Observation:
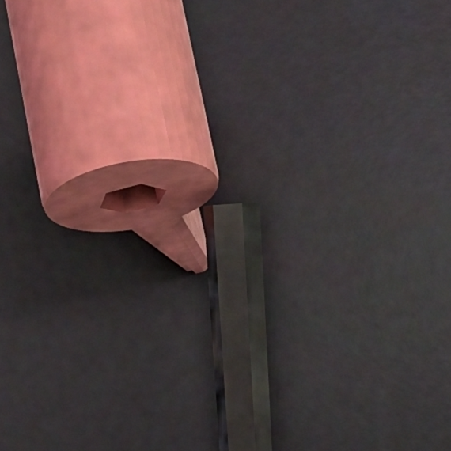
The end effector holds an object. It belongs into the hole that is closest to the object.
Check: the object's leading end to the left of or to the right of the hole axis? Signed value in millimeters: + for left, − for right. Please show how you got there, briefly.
Leading end at (231, 204), hole at (133, 199)
Gap along the axis ≈ 1.8 mm
Pushed straight in, it lands at (227, 186)
Its miss has a component of 95.1 px right
Scale that way ≈ 10.42 px/mm
Offset = 95.1 / 10.42 = 9.1 mm
=> -9.1

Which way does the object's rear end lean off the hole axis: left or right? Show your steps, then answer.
Leading end at (231, 204)
10 mm back along its center line: (236, 306)
If it were straight, that would be at (252, 303)
The difference has a component of 13.8 px left
At about 10.22 px/mm, that's 13.8 / 10.22 = 1.4 mm
Its rear end leans asin(1.4 / 10) = 8° that way, so its leading end points right
=> left

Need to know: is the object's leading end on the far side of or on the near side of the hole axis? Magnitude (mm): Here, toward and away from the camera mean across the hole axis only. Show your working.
Leading end at (231, 204), hole at (133, 199)
Gap along the axis ≈ 1.8 mm
Pushed straight in, it lands at (227, 186)
Its miss has a component of 6.4 px to the far side
Scale that way ≈ 3.98 px/mm
Offset = 6.4 / 3.98 = 1.6 mm
=> far side, 1.6 mm

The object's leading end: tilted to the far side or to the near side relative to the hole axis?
near side
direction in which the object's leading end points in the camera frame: [-0.06, -0.97, -0.23]
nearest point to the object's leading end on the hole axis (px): (136, 216)
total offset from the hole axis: 9.3 mm
